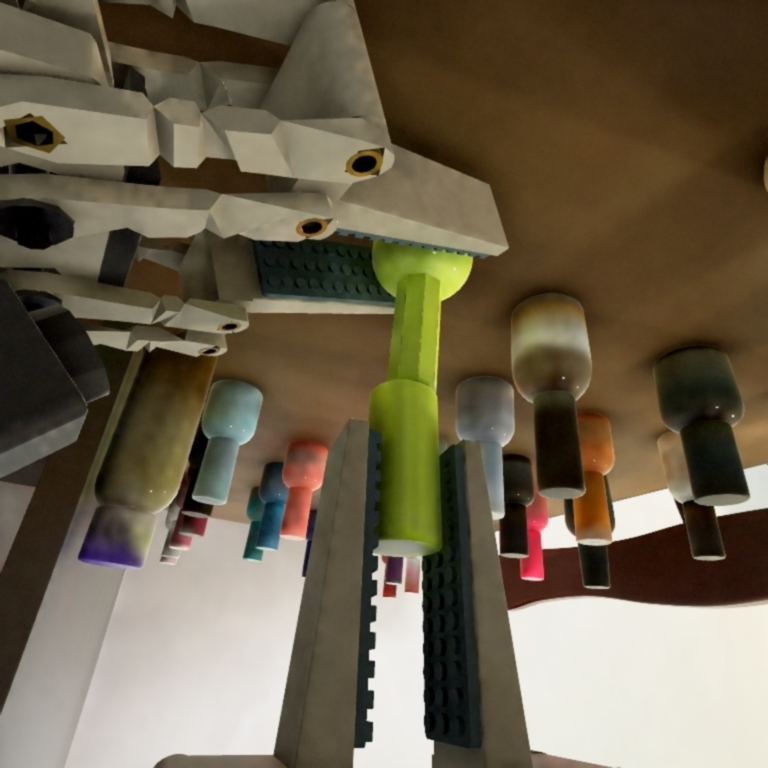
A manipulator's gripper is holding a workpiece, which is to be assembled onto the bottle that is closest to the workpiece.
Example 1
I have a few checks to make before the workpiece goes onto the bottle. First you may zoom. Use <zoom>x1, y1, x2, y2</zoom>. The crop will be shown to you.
<zoom>290, 290, 570, 570</zoom>
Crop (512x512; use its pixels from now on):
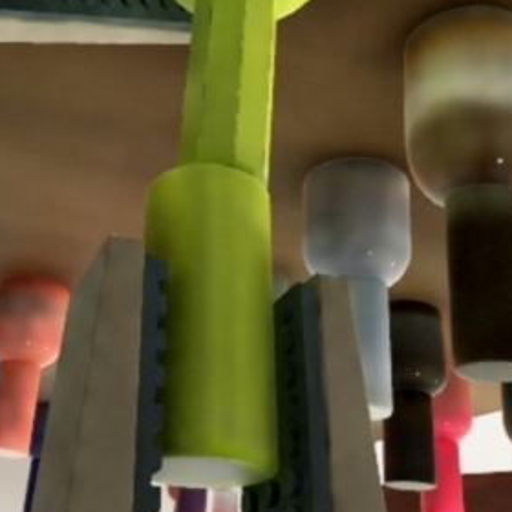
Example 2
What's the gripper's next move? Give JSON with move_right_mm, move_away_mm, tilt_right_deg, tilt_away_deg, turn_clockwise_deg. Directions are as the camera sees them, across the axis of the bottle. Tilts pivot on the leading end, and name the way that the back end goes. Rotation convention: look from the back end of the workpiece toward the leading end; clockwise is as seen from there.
{"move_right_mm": 1.9, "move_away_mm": 1.6, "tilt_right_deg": -3, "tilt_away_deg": 3, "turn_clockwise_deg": 0}
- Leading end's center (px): (207, 194)
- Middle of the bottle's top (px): (221, 180)
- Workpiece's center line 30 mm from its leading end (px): (203, 414)
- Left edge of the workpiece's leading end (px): (145, 192)
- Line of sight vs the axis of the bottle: 62°
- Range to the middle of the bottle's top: 12.3 cm
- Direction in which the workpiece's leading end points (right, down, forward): [0.04, -0.85, 0.52]
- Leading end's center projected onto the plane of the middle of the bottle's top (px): (208, 174)
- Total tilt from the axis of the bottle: 5°
